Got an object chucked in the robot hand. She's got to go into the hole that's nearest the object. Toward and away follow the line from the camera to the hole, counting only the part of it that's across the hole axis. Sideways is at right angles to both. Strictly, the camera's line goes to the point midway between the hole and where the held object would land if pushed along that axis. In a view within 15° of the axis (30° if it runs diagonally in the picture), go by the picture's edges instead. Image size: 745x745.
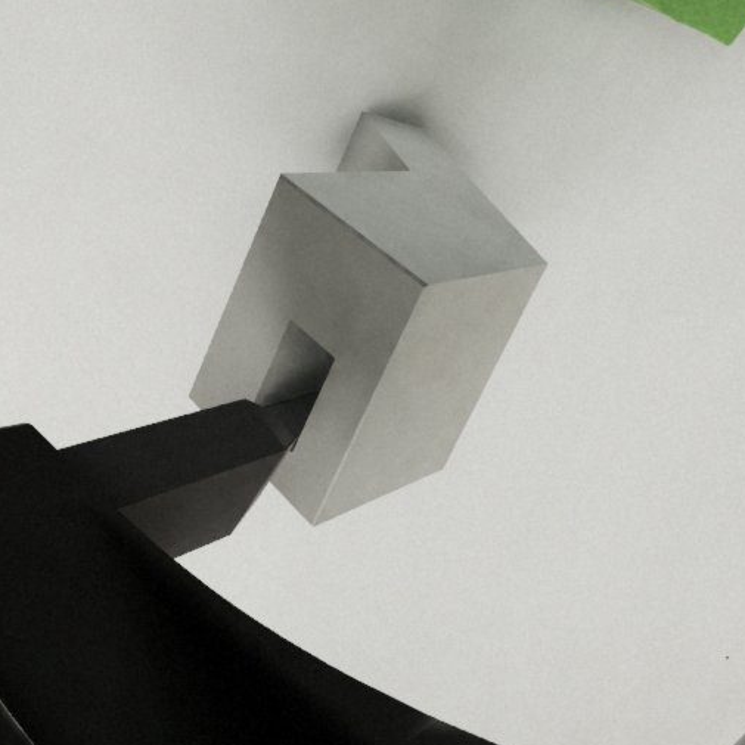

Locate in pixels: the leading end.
(270, 455)

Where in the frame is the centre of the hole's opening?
(291, 385)

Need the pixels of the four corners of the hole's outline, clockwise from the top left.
(290, 318), (335, 358), (291, 453), (249, 411)

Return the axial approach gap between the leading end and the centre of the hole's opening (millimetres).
14.0

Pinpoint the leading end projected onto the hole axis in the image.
(237, 400)

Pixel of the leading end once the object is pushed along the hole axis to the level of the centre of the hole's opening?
(323, 437)

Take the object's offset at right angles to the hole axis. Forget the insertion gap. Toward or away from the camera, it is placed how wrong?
Too much toward the camera

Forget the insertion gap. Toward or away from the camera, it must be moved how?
Away from the camera

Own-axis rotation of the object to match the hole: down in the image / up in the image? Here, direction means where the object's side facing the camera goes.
up

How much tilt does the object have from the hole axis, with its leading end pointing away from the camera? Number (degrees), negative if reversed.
1

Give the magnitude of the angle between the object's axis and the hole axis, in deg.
1
